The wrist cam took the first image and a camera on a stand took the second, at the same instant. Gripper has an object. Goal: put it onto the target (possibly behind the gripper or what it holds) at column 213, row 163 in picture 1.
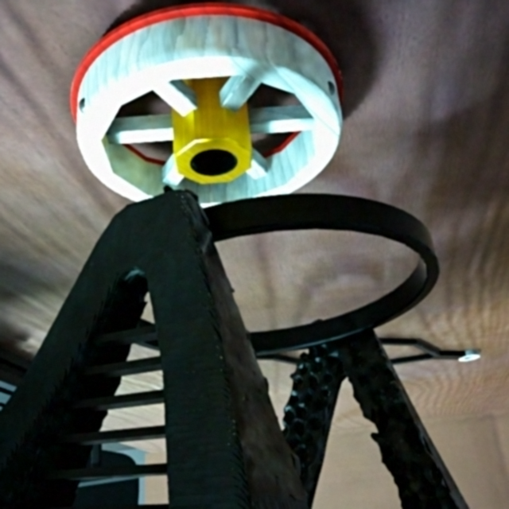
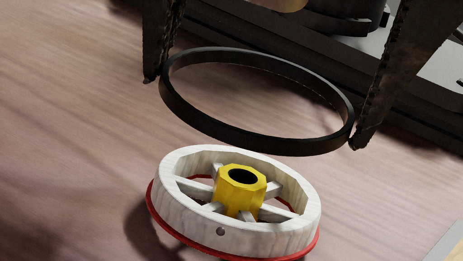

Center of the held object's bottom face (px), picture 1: (268, 280)
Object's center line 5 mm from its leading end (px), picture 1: (270, 301)
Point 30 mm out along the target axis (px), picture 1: (221, 273)
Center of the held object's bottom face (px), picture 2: (255, 105)
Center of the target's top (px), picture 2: (242, 175)
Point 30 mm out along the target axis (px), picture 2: (262, 106)
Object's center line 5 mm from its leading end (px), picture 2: (258, 93)
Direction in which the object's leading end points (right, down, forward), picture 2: [-0.24, 0.86, 0.45]
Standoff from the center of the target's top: 34 mm
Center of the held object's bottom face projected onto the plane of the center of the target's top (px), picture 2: (232, 186)
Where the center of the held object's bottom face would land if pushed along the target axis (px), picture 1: (253, 151)
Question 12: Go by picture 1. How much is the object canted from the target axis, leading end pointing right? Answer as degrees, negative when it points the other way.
-1.1
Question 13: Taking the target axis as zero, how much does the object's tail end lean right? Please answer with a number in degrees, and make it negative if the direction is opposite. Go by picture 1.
+1.1
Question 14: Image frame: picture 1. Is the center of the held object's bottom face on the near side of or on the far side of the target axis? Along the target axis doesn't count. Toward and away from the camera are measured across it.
Near side
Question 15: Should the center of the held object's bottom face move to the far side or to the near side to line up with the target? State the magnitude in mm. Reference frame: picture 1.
Far side, 3 mm
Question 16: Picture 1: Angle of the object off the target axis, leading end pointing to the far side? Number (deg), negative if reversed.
+1.0
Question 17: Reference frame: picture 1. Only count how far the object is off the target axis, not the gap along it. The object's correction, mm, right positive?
-10 mm
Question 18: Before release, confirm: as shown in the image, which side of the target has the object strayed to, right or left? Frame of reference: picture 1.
Right
